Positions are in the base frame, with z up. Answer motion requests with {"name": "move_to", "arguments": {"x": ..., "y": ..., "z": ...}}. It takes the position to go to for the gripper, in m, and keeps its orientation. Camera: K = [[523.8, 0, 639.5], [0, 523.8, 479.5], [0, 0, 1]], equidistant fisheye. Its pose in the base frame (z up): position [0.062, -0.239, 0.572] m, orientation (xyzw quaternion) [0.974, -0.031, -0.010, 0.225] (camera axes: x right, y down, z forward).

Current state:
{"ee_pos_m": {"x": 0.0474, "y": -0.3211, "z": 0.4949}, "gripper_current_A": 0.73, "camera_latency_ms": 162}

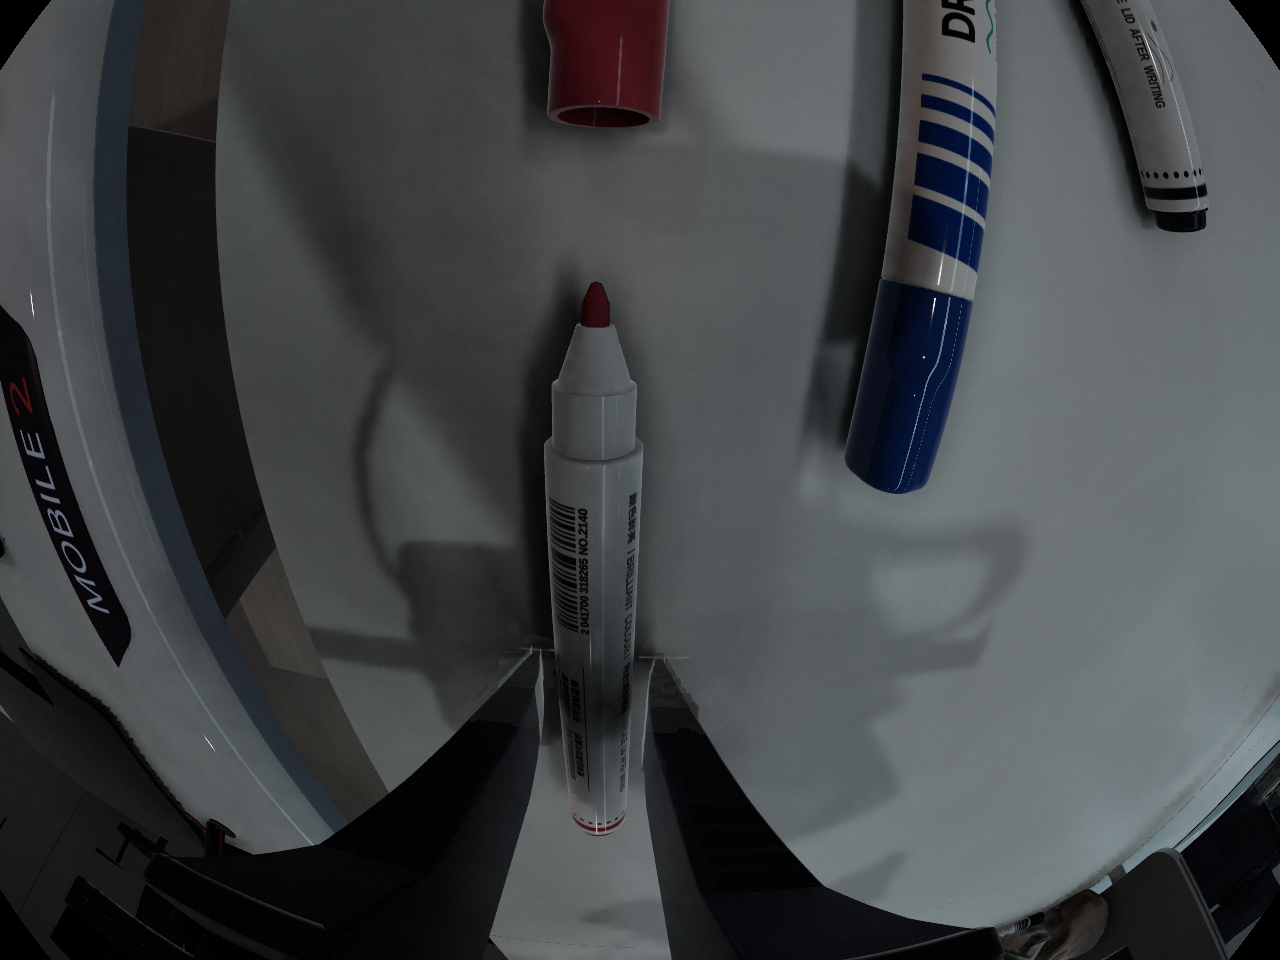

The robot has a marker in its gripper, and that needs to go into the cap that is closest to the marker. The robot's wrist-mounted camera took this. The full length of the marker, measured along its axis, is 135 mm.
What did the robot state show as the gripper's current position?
{"x": 0.0474, "y": -0.3211, "z": 0.4949}

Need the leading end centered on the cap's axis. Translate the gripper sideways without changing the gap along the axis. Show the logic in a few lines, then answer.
Now at {"x": 0.0474, "y": -0.3211, "z": 0.4949}
Move by {"x": -0.0004, "y": 0.0001, "z": -0.0017}
x: 0.0474 - 0.0004 = 0.0470
y: -0.3211 + 0.0001 = -0.3210
z: 0.4949 - 0.0017 = 0.4932
Answer: {"name": "move_to", "arguments": {"x": 0.0470, "y": -0.3210, "z": 0.4932}}
